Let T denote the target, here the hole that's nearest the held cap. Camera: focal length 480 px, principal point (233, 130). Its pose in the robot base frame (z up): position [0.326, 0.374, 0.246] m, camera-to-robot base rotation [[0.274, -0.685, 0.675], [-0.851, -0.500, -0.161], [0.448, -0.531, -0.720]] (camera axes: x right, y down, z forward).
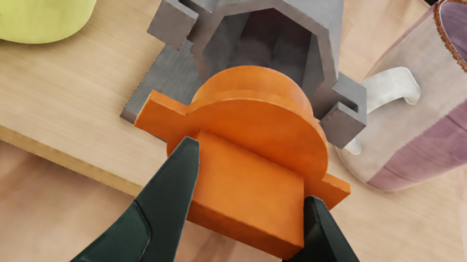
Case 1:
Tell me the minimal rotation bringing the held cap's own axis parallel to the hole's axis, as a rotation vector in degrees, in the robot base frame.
[-1, 1, -8]
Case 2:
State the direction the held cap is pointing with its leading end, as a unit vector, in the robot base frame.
[0.98, 0.14, -0.12]
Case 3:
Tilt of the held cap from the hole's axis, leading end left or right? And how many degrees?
7° left
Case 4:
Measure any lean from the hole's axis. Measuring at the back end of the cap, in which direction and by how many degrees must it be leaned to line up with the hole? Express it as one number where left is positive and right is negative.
+7°
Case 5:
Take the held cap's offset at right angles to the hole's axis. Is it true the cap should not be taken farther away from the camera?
Yes
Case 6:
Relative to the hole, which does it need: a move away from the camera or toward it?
toward
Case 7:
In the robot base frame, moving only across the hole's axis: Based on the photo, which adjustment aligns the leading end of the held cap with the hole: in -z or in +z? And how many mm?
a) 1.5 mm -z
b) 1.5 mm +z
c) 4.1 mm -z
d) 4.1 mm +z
d
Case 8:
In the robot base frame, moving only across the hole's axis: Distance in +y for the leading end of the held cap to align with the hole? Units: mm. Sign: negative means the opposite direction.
2.4
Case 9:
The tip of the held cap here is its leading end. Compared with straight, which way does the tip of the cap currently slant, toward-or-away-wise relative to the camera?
Toward the camera
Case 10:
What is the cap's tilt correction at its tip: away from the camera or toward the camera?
The tip needs 4° away from the camera.
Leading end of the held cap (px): (251, 111)
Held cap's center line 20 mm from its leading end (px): (246, 156)
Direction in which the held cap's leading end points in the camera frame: [0.10, -0.68, 0.73]
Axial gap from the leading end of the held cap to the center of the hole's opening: 20.3 mm
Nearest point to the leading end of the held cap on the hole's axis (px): (251, 98)
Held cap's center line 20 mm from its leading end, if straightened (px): (239, 151)
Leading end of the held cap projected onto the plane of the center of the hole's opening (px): (262, 78)
